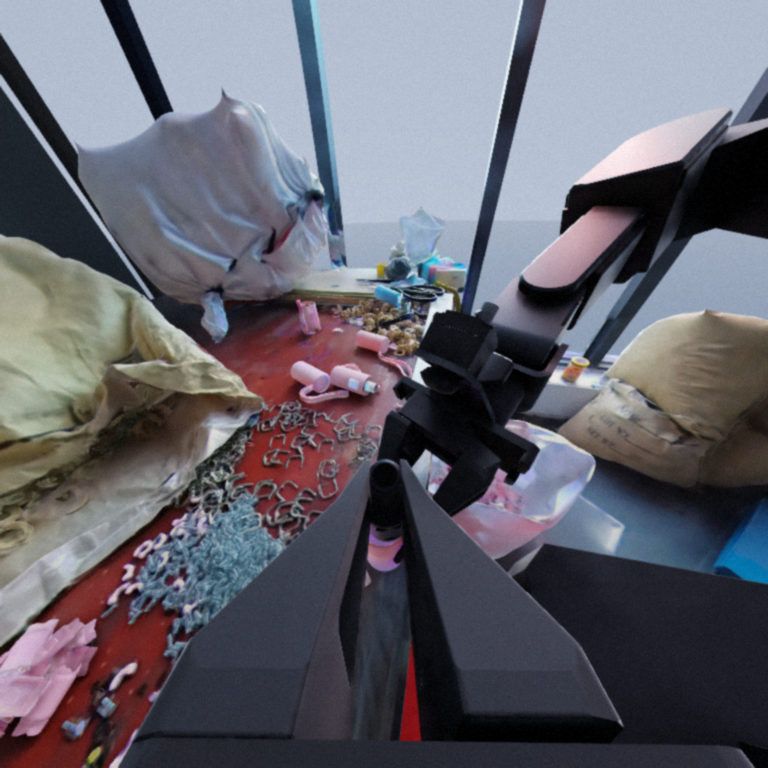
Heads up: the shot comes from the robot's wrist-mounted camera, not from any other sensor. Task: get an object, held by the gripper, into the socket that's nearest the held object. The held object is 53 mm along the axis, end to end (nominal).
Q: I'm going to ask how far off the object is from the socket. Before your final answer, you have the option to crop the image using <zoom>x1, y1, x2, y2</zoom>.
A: <zoom>320, 460, 460, 600</zoom>
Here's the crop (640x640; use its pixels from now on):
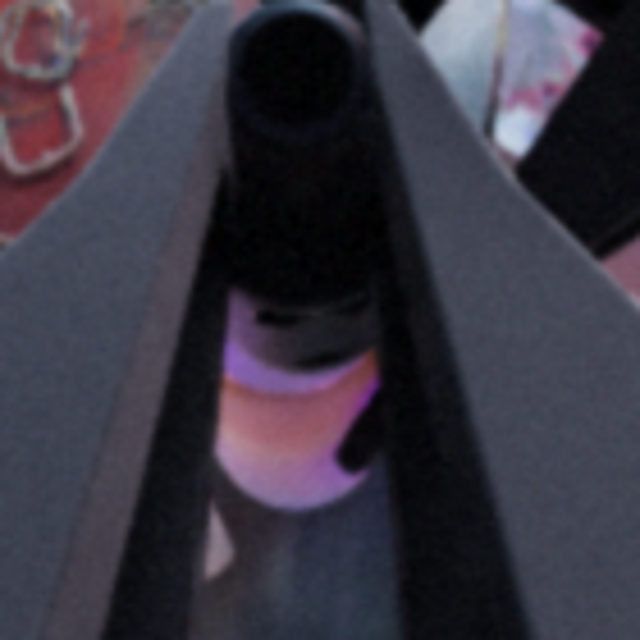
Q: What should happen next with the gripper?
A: Tilt the object's tail end 4° further from the camera, pivoting on its lower end. Shift the object 3 mm to the left and 1 mm further from the camera. Then guide it straight in.
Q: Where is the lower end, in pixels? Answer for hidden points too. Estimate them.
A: (304, 247)
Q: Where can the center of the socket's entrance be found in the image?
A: (286, 266)
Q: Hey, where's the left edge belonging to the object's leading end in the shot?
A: (196, 256)
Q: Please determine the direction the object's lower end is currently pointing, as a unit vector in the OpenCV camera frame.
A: [0.02, 0.72, 0.70]
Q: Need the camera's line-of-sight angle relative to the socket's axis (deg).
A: 19
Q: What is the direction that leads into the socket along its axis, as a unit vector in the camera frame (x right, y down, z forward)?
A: [0.03, 0.76, 0.65]
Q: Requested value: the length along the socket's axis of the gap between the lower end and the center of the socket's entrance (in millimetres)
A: 8
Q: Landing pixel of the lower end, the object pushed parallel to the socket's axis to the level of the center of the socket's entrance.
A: (305, 271)
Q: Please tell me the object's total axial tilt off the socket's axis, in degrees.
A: 4
